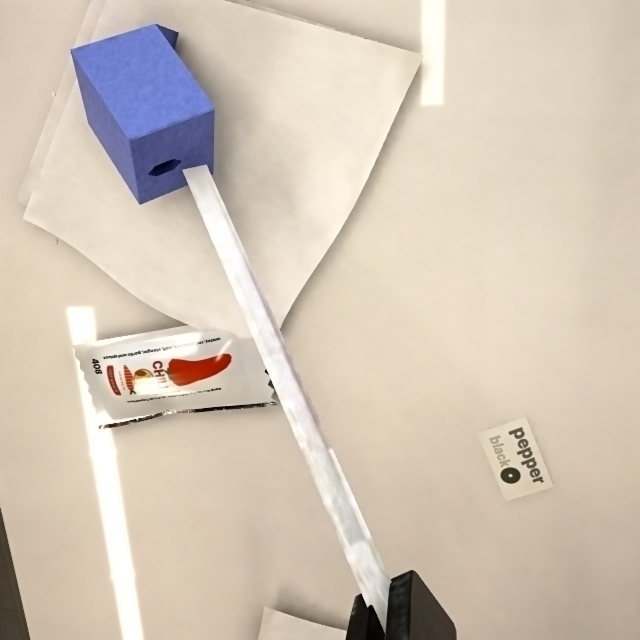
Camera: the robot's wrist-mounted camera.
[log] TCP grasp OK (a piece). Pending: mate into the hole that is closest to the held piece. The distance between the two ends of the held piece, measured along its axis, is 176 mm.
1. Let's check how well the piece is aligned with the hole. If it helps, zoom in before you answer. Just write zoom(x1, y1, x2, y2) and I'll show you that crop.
zoom(130, 100, 280, 250)
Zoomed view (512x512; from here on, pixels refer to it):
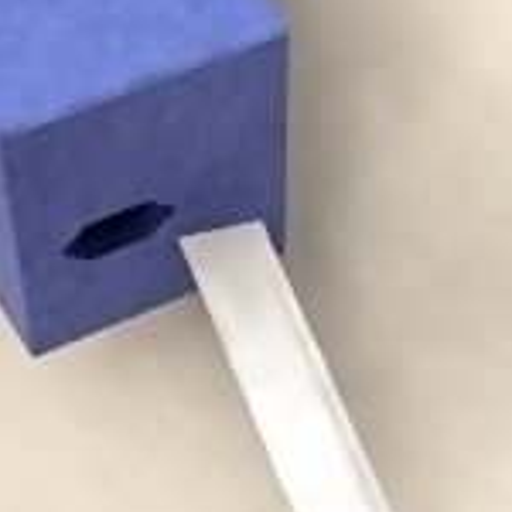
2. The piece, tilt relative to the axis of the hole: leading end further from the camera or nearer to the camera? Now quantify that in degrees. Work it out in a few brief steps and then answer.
If it were straight, the piece would be seen about 57° from end-on
It's seen about 52° from end-on
Its back end leans 57 - 52 = 5° nearer to the camera, so its leading end points further from the camera
=> 5° further
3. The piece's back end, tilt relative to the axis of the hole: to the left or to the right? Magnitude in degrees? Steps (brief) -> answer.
Leading end at [220, 229]
20 mm back along its center line: [288, 386]
If it were straight, that would be at [321, 379]
The difference has a component of 31.9 px to the left
At about 10.3 px/mm, that's 31.9 / 10.3 = 3.1 mm
Its back end leans asin(3.1 / 20) = 9° that way, so its leading end points to the right
=> 9° left
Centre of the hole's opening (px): [119, 230]
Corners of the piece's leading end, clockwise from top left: [178, 238], [260, 219], [260, 221], [179, 240]
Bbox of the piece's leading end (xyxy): [178, 219, 260, 240]
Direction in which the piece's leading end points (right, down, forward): [-0.40, -0.84, 0.36]
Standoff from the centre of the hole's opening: 5.8 mm
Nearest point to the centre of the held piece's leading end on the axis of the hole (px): [147, 273]
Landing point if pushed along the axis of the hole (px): [191, 187]
